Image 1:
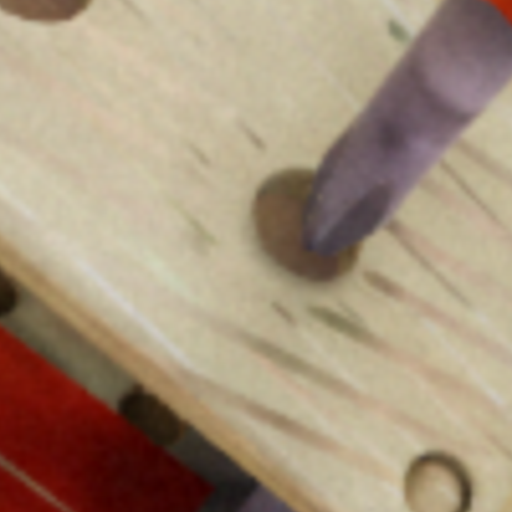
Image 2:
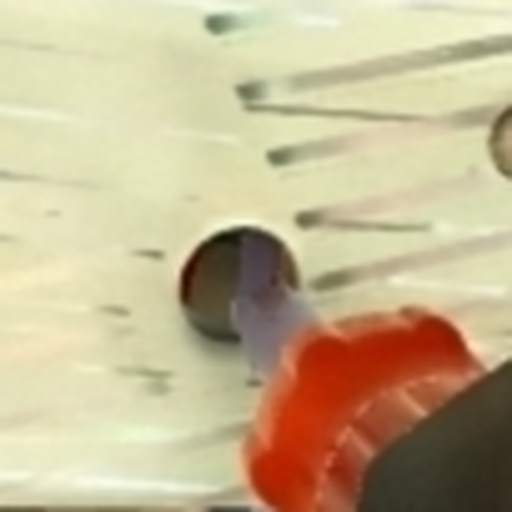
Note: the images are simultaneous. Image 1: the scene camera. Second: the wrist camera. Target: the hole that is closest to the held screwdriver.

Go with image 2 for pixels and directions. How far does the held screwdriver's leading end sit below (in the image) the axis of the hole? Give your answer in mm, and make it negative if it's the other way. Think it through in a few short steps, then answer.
Leading end at [252, 306], hole at [239, 285]
Gap along the axis ≈ 1.4 mm
Pushed straight in, it lands at [250, 302]
Its miss has a component of 19.3 px down in the image
Scale that way ≈ 7.77 px/mm
Offset = 19.3 / 7.77 = 2.5 mm
Answer: 2.5
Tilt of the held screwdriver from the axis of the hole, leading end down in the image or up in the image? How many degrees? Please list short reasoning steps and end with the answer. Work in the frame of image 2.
Leading end at [252, 306]
50 mm back along its center line: [358, 417]
If it were straight, that would be at [363, 483]
The difference has a component of 63.8 px up in the image
At about 9.62 px/mm, that's 63.8 / 9.62 = 6.6 mm
Its rear end leans asin(6.6 / 50) = 8° that way, so its leading end points down in the image
Answer: Down, 8°
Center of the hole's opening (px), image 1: [309, 223]
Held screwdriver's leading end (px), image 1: [314, 240]
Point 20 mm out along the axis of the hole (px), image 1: [366, 158]
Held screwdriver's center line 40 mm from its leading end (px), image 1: [467, 53]
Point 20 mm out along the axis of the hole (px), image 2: [276, 344]
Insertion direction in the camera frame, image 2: [-0.38, -0.14, 0.92]
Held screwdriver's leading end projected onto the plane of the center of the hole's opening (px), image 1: [310, 244]
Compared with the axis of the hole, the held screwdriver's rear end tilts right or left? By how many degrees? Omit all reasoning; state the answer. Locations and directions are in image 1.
Right, 3°
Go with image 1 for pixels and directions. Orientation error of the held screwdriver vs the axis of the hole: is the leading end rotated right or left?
Left
